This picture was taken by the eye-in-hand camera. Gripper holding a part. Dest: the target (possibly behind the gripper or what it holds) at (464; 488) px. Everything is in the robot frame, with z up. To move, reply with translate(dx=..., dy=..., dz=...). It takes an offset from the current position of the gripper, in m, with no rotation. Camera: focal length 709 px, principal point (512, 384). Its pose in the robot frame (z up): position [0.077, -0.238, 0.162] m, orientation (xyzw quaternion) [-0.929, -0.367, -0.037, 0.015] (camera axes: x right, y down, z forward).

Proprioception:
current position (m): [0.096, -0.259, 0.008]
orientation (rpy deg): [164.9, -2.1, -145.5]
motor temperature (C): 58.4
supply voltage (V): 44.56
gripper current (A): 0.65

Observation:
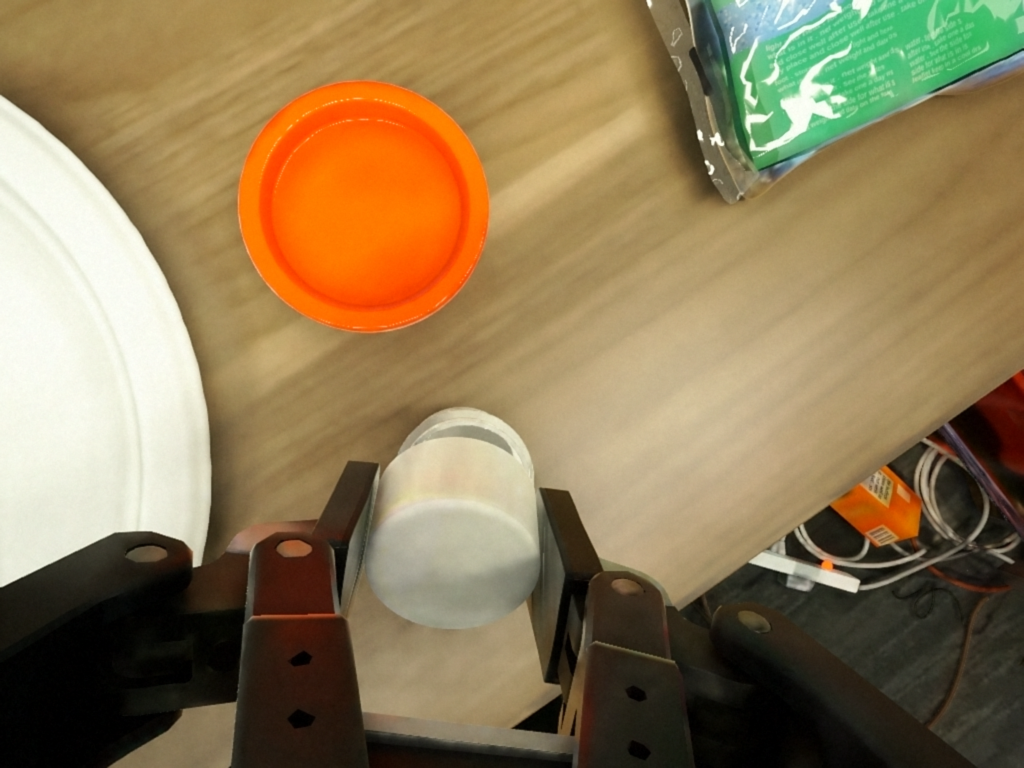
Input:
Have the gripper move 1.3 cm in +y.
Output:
translate(dx=0.000, dy=0.013, dz=0.000)

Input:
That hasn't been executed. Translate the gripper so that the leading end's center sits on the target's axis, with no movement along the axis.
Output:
translate(dx=0.000, dy=0.002, dz=0.000)
